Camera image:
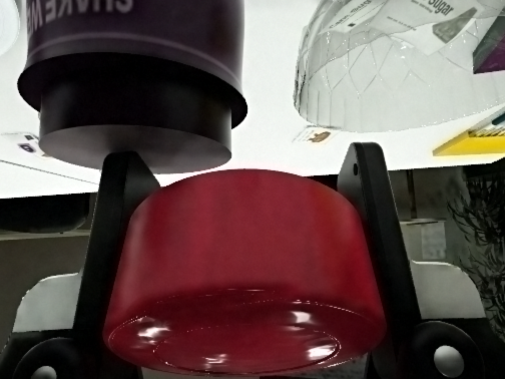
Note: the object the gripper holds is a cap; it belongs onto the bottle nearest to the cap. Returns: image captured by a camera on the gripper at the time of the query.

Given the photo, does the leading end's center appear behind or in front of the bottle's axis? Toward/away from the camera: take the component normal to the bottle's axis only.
In front
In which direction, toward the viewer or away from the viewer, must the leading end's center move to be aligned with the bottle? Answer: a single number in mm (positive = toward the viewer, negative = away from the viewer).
-8.2
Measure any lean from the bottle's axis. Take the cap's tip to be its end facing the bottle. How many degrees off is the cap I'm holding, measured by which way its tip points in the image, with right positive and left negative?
5°
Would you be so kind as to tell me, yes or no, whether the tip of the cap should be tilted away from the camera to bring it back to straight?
No
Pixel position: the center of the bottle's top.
(143, 156)
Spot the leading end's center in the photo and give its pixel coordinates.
(246, 245)
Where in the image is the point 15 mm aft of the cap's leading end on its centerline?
(247, 313)
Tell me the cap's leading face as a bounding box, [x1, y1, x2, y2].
[128, 166, 361, 291]
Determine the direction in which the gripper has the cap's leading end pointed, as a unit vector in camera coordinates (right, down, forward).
[-0.04, -0.78, 0.63]
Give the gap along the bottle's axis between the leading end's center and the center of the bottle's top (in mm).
21.8
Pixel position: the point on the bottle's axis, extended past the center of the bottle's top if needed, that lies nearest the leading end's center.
(141, 248)
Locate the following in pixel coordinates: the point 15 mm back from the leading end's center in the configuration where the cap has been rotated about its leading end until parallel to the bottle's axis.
(248, 316)
